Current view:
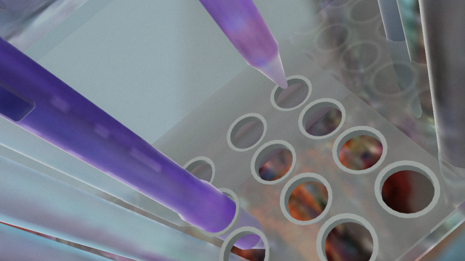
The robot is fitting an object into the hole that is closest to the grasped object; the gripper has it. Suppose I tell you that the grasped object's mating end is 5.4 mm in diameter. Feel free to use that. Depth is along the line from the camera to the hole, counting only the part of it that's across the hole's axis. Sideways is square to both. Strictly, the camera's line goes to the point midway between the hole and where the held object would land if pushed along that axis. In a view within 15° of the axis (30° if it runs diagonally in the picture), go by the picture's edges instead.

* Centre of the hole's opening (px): x=290, y=92
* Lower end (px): x=286, y=88
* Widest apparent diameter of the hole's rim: 37 px
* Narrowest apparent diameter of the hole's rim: 27 px
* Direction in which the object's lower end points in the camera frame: [0.48, 0.60, 0.64]
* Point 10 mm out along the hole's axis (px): x=278, y=72
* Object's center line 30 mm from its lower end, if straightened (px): x=242, y=17
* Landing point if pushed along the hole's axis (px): x=287, y=90
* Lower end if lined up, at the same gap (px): x=289, y=90

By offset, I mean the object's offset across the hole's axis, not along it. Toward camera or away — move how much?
1 mm toward the camera.

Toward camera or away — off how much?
1 mm away from the camera.

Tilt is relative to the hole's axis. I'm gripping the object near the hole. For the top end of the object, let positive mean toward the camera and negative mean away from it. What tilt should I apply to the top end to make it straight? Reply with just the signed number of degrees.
6

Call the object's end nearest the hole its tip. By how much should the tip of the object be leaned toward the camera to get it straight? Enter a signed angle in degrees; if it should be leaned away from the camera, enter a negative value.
-6°

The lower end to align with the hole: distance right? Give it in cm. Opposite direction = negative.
0.1

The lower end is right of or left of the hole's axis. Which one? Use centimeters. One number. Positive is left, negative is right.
0.1

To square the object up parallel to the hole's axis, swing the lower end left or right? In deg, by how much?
Left, 2 degrees

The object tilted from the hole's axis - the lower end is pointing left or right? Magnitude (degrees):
Right, 2 degrees
